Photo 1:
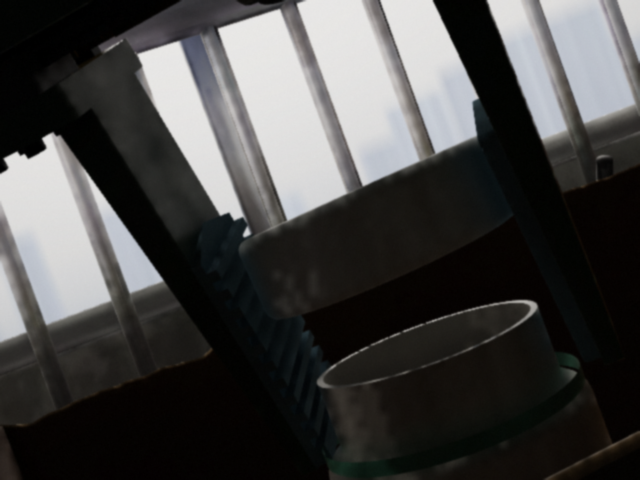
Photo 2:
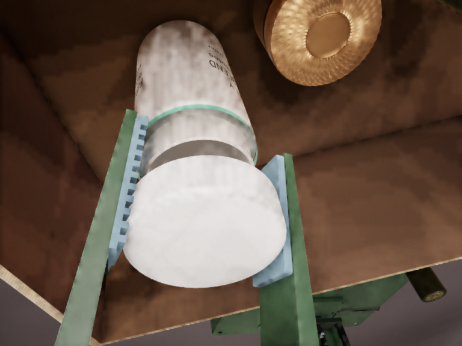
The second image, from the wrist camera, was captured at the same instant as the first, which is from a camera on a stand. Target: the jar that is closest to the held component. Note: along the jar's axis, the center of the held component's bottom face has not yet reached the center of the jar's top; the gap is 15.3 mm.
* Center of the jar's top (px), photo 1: (425, 342)
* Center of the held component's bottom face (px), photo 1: (393, 265)
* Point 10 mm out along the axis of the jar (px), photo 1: (406, 291)
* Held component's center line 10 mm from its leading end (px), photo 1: (371, 216)
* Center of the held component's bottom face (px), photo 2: (204, 209)
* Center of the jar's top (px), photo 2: (200, 182)
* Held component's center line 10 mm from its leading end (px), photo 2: (205, 233)
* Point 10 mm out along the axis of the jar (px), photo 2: (203, 202)
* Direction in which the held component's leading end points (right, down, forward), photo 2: [-0.11, -0.68, 0.73]
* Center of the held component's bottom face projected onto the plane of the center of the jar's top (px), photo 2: (199, 178)
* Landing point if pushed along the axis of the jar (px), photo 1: (421, 341)

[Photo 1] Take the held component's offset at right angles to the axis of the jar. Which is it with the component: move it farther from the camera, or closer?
Move it closer to the camera, 1.8 mm.

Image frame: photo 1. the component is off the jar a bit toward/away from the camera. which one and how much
away, 1.8 mm

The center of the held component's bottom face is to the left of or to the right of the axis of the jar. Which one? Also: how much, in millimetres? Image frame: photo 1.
Left, 0.6 mm
